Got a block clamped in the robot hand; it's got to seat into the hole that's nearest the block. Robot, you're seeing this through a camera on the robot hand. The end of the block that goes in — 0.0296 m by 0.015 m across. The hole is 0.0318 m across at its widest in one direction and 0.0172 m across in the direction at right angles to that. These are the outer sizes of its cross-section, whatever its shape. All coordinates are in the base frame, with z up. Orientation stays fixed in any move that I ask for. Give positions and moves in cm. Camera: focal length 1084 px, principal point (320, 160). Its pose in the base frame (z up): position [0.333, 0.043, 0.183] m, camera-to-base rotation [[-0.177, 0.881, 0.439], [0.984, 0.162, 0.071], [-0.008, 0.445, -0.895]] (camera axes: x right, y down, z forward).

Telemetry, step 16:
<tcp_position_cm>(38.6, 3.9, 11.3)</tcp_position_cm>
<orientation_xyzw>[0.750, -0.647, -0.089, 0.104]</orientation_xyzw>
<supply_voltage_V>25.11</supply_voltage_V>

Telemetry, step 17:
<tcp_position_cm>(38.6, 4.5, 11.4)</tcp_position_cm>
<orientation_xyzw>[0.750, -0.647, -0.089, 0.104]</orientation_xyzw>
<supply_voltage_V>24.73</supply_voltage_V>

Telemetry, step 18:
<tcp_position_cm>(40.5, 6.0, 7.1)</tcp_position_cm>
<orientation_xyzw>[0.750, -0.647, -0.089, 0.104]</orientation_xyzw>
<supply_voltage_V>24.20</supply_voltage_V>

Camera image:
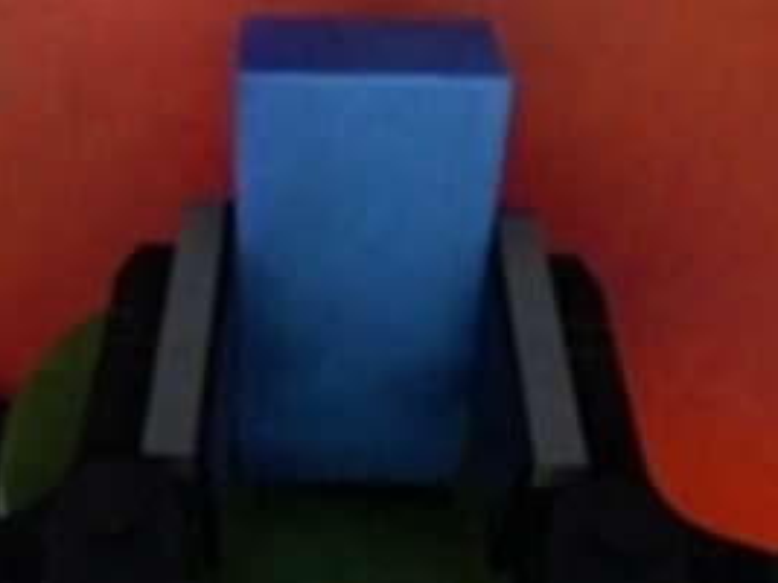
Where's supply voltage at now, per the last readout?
24.20 V

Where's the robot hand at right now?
(40.5, 6.0, 7.1)

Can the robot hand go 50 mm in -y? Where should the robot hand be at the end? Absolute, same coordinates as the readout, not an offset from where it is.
(40.5, 1.0, 7.1)

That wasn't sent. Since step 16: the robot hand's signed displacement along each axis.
(1.9, 2.1, -4.2)

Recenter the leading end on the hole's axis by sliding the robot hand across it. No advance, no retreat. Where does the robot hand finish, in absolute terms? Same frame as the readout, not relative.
(40.5, 6.0, 6.8)
